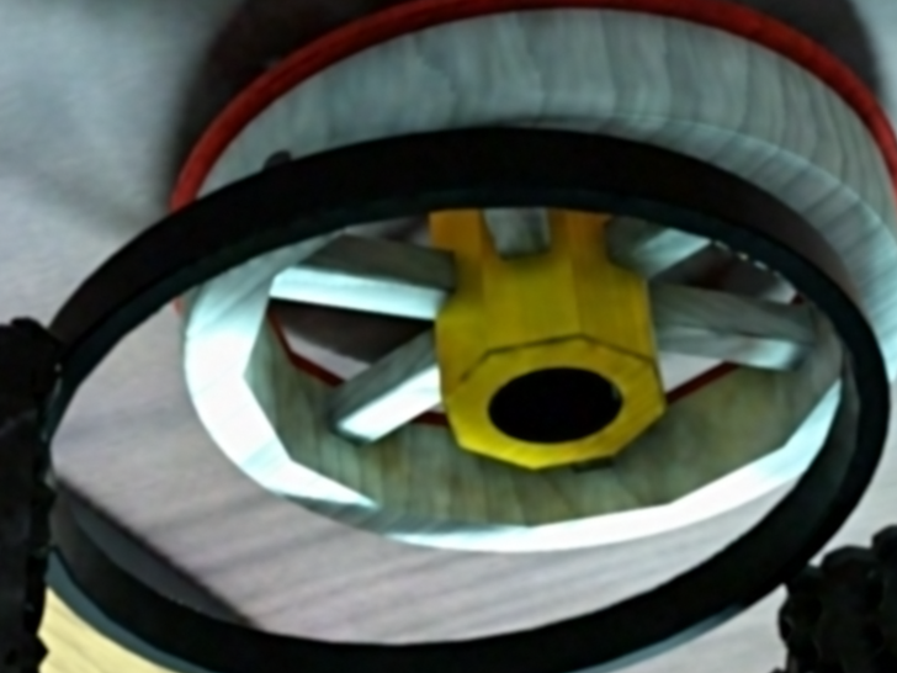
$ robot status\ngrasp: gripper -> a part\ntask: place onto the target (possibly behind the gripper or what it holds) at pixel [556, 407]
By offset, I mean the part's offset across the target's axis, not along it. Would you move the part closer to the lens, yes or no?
No

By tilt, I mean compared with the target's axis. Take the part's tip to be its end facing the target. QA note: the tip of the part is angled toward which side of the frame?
Left

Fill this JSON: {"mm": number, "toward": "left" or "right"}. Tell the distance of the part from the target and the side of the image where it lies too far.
{"mm": 9, "toward": "left"}

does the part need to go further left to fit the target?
no

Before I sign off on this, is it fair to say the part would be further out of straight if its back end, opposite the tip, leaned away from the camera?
No
